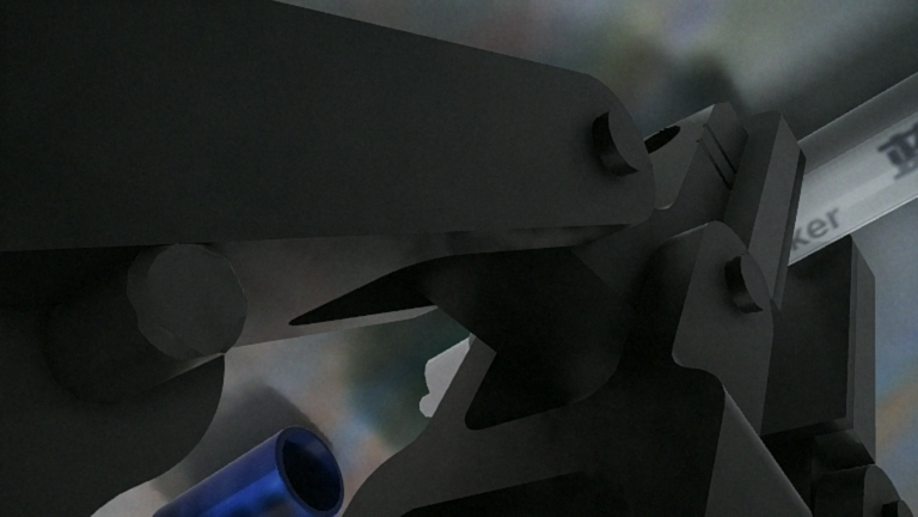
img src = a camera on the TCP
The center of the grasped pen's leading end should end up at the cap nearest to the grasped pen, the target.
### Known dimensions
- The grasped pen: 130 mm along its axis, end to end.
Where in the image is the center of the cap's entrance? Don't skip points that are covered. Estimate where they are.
(312, 470)
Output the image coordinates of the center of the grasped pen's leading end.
(421, 410)
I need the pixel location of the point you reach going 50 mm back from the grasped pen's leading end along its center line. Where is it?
(713, 248)
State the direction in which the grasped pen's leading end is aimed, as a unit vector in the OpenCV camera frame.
[-0.81, 0.50, 0.31]
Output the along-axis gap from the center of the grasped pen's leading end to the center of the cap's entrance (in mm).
22.0 mm
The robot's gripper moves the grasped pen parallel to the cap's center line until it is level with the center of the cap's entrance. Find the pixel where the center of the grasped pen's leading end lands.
(315, 472)
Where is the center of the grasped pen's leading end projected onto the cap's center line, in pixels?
(419, 409)
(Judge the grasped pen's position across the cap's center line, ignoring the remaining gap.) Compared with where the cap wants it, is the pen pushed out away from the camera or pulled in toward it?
Pushed out
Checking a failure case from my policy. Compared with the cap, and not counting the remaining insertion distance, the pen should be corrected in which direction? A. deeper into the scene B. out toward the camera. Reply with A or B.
B
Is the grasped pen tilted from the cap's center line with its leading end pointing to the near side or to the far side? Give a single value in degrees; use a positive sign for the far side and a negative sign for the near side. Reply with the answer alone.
0
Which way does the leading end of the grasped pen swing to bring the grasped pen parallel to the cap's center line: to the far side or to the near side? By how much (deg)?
0°
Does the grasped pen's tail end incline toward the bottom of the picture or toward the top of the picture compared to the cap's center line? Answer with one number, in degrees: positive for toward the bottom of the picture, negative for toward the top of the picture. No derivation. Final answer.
1
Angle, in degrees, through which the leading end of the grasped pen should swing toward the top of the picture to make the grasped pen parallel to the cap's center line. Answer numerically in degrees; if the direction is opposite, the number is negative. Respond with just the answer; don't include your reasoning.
-1
